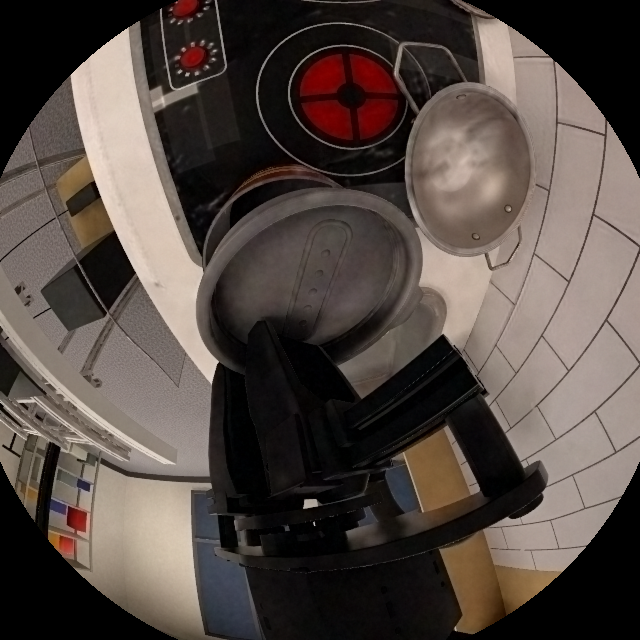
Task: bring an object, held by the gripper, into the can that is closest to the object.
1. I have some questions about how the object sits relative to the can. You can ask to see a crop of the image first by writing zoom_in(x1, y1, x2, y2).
zoom_in(130, 80, 460, 410)
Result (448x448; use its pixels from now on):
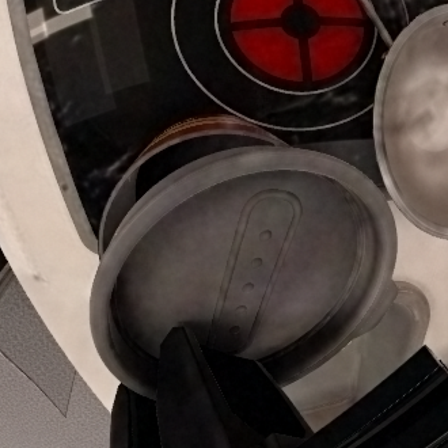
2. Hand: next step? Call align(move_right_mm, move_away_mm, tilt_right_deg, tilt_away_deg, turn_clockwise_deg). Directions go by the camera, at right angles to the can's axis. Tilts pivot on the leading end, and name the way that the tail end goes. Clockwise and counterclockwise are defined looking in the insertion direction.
align(-4.0, 0.8, -10, -8, 0)
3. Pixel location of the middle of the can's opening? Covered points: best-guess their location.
[222, 255]
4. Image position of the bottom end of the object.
[245, 283]
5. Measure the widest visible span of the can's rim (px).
236 px
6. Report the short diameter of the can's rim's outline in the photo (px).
207 px
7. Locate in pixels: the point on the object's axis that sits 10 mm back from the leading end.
[262, 314]
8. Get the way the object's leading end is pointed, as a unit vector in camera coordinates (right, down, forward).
[-0.36, -0.70, 0.61]
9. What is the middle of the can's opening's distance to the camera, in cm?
8.6 cm
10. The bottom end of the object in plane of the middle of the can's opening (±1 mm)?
no
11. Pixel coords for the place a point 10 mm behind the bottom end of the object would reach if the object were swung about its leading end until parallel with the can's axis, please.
[252, 311]
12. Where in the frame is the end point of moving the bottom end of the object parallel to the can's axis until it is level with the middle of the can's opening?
[237, 250]
